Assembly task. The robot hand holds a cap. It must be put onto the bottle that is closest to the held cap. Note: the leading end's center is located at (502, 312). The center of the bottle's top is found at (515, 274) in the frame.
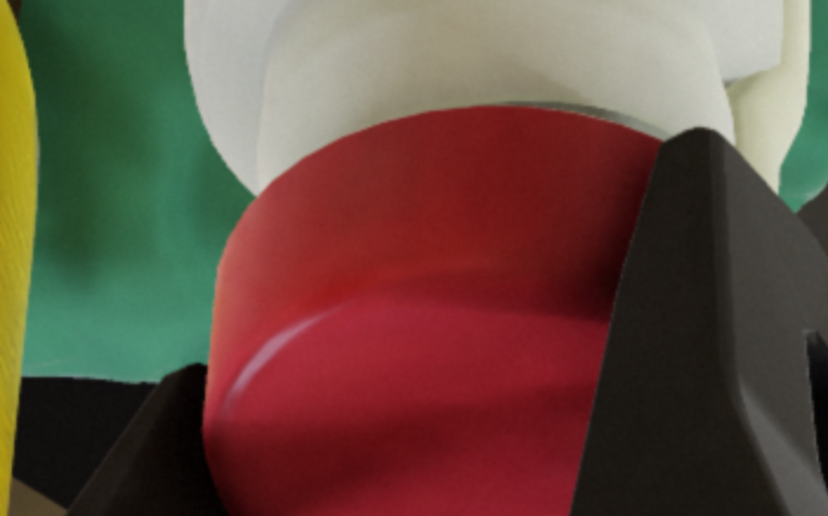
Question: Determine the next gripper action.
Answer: Swing the cap's back end 4° right, pivoting on its leading end. Move the cap 1.1 mm right and 1.4 mm away from the camera. Then slide it straight on.

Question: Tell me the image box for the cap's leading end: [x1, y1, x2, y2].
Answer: [217, 103, 787, 488]

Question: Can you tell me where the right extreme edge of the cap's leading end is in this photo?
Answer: (788, 303)

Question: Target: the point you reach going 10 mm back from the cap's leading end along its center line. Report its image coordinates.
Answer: (500, 427)

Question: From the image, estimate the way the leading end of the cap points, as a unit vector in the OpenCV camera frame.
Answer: [-0.01, -0.74, 0.68]

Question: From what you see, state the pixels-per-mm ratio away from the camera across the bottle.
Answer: 9.8

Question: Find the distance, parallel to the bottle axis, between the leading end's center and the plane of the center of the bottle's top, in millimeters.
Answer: 4.6 mm

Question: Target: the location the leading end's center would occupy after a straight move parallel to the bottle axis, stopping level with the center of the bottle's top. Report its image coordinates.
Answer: (498, 261)

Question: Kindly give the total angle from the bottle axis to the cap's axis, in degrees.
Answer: 4°
